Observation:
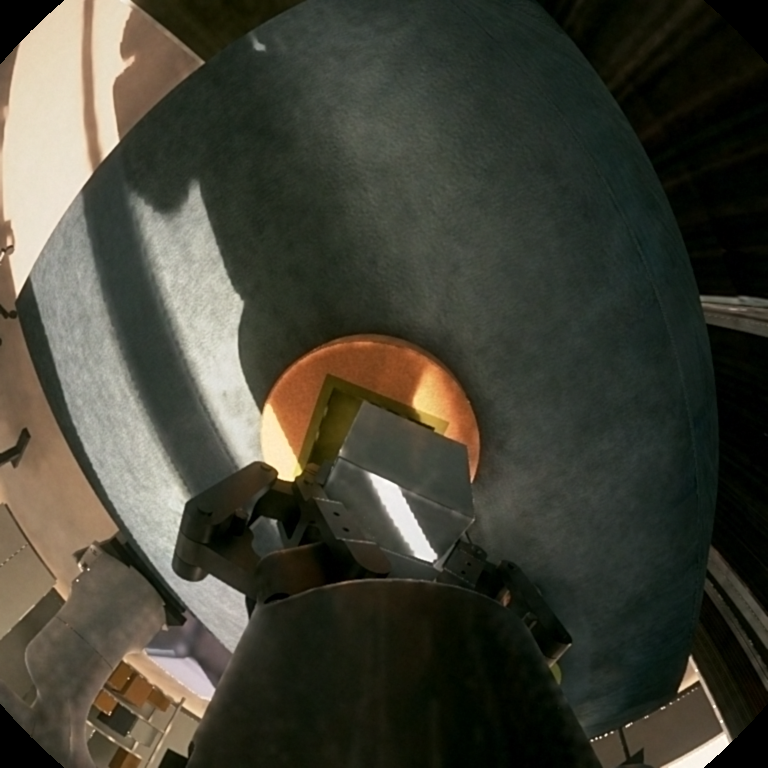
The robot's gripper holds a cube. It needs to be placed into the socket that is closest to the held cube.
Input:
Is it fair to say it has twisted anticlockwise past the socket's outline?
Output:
No
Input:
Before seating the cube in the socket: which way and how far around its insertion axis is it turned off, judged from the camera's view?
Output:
clockwise 2°
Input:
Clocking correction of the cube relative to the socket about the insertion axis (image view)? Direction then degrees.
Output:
CCW 2 deg
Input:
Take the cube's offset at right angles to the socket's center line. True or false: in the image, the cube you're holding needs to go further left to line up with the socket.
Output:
True
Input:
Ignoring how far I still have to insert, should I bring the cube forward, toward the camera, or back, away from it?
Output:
I should bring it back.
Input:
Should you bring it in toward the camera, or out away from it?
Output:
Out away from it
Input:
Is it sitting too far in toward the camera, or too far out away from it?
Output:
Too far in toward the camera
